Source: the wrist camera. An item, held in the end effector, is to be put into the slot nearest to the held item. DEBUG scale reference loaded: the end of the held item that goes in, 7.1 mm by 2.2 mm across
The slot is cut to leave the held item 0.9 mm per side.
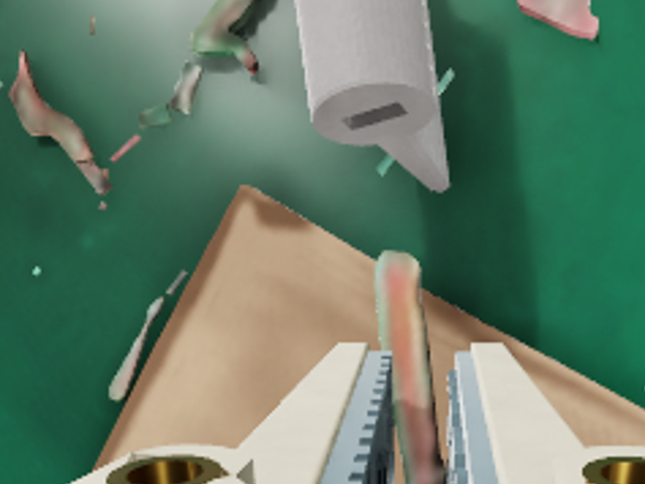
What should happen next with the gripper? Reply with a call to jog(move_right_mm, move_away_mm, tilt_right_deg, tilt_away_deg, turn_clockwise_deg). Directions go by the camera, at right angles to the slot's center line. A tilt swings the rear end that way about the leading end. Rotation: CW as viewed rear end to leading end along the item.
jog(-0.2, -3.8, 0, 15, -9)
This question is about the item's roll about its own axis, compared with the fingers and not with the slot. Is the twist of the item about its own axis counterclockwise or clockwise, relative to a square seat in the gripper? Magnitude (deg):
10° counterclockwise
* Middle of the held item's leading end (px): (393, 252)
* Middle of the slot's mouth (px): (374, 116)
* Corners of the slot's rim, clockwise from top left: (340, 119), (398, 101), (408, 113), (351, 130)
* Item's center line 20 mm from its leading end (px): (409, 378)
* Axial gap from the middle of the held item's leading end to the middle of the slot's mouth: 17.8 mm
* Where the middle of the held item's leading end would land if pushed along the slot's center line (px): (377, 129)
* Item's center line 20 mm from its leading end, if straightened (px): (410, 387)
